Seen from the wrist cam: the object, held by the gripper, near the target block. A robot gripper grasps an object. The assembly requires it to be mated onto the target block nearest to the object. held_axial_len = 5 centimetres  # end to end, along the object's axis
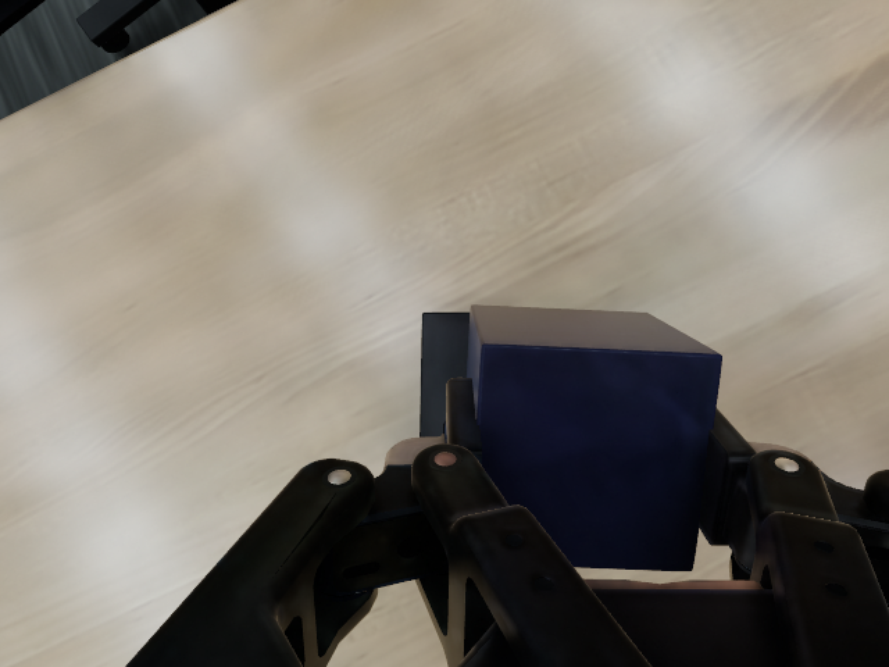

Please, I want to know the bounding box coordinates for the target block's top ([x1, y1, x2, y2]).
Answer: [417, 311, 629, 522]
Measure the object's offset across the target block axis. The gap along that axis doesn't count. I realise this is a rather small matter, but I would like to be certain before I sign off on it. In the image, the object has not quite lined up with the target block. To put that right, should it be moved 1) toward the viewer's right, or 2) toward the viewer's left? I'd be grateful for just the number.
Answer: 2
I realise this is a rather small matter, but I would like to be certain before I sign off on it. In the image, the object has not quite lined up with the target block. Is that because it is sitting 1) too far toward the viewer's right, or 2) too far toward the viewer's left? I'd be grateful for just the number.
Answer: 1
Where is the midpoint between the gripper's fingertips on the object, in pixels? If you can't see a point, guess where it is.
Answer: [565, 408]
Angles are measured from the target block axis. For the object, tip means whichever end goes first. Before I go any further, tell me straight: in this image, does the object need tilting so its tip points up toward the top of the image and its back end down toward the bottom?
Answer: No
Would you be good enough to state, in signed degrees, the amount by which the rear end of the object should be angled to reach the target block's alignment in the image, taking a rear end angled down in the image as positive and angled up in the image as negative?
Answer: -18°
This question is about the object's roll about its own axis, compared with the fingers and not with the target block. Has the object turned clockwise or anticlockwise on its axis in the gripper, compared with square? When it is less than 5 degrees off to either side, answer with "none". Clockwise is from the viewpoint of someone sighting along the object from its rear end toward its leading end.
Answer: none
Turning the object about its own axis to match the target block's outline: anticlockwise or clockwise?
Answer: Anticlockwise
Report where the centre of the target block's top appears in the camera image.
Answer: [521, 413]
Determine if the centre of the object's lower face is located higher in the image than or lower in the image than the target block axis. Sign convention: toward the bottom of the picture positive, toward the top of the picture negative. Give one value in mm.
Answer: -6.4
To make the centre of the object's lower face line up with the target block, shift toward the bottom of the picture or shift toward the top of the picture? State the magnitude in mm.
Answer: Down, 6.4 mm
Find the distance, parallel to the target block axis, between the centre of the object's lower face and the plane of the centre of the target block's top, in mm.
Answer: Hard to tell when looking along the axis: probably 13 to 35 mm. A side view would settle it.
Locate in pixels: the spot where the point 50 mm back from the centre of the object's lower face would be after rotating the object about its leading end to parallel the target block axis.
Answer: [568, 392]
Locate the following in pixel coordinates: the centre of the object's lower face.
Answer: [552, 393]
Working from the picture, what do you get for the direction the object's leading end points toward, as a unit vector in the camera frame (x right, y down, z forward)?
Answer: [0.00, -0.21, 0.98]
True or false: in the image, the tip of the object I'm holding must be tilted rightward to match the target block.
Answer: True
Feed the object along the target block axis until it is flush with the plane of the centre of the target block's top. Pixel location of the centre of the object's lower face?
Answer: [547, 393]
